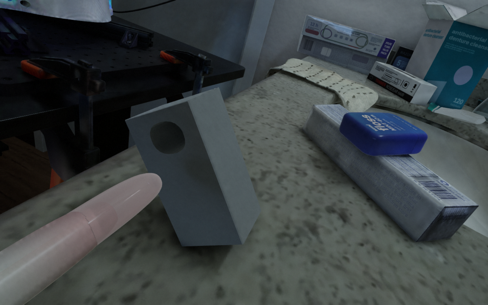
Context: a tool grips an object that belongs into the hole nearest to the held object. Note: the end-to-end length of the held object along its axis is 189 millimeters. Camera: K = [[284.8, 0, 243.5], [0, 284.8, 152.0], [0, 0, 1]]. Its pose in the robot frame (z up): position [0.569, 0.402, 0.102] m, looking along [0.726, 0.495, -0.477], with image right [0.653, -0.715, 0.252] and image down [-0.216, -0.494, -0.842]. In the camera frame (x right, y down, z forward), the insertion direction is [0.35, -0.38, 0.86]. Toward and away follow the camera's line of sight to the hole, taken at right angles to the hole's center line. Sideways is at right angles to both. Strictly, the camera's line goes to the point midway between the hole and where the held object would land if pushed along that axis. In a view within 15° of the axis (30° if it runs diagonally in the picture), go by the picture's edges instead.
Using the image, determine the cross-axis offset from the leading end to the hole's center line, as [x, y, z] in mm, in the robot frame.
[-3.0, 7.7, 4.7]

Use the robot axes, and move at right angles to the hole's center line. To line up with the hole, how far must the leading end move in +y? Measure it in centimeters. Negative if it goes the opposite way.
+0.77

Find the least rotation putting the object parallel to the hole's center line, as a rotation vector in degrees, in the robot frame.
[1, -2, 1]

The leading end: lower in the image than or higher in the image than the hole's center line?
Lower

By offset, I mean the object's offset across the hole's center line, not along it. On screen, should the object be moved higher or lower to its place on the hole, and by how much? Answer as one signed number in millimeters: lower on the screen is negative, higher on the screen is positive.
+9.3 mm

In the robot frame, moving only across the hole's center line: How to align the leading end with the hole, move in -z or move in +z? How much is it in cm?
0.47 cm +z

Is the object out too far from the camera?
No

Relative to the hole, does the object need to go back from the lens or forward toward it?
Back from the lens, 1.5 mm.

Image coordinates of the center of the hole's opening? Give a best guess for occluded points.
(167, 138)

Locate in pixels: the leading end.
(154, 180)

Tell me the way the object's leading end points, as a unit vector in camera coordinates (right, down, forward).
[0.35, -0.34, 0.87]

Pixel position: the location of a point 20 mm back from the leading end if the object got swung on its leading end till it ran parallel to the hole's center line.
(105, 216)

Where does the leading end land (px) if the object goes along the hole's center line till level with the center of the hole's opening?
(184, 157)
